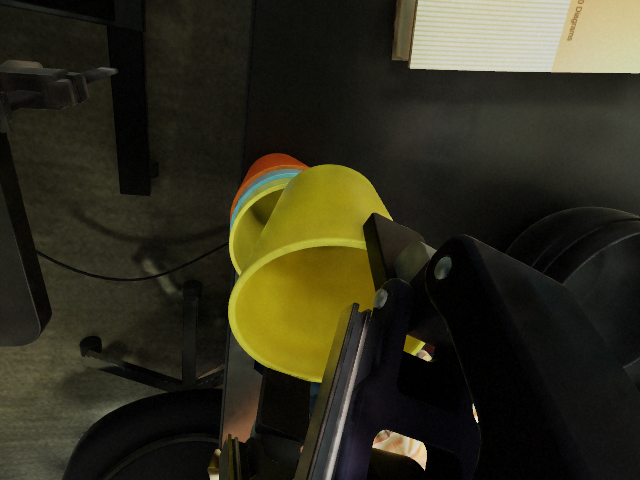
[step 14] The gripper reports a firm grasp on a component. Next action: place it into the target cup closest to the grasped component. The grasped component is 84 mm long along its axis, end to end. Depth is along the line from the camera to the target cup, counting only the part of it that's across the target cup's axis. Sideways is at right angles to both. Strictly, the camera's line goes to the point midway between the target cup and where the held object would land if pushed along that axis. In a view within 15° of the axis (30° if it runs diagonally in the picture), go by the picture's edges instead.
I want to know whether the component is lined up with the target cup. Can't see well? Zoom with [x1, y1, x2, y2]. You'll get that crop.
[180, 0, 560, 380]
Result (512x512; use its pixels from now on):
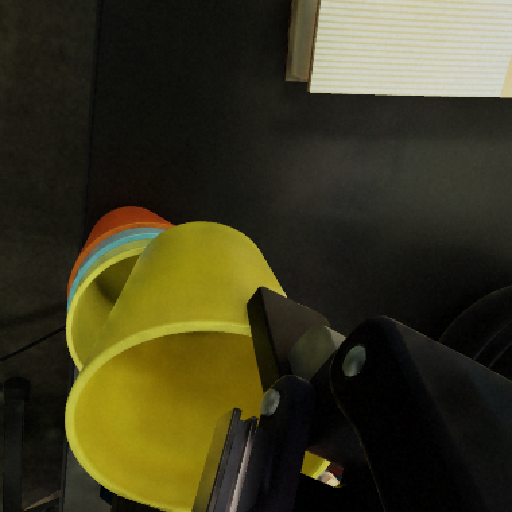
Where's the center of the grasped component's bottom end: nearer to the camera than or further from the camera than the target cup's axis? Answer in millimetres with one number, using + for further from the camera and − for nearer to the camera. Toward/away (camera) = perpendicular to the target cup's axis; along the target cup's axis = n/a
-18.0
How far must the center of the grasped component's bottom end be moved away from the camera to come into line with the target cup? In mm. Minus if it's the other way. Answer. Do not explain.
+18.0
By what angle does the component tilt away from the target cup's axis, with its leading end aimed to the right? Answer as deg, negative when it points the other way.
+14
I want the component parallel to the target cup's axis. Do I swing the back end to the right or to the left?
right
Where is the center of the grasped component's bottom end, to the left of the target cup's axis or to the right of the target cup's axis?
right
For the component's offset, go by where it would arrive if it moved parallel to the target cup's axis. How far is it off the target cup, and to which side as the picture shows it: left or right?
26.5 mm to the right
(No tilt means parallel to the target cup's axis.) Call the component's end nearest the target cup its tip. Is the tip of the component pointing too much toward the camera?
Yes
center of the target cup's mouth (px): (155, 330)
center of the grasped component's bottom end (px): (201, 281)
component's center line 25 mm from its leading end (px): (201, 315)
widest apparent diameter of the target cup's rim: 164 px
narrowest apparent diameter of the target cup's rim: 144 px
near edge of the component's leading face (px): (177, 223)
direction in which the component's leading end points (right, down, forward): [0.01, -0.59, 0.81]
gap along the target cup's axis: 9.1 mm
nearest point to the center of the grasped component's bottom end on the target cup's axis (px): (158, 340)
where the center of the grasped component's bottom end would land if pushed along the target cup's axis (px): (196, 273)
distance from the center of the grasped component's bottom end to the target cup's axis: 32.0 mm
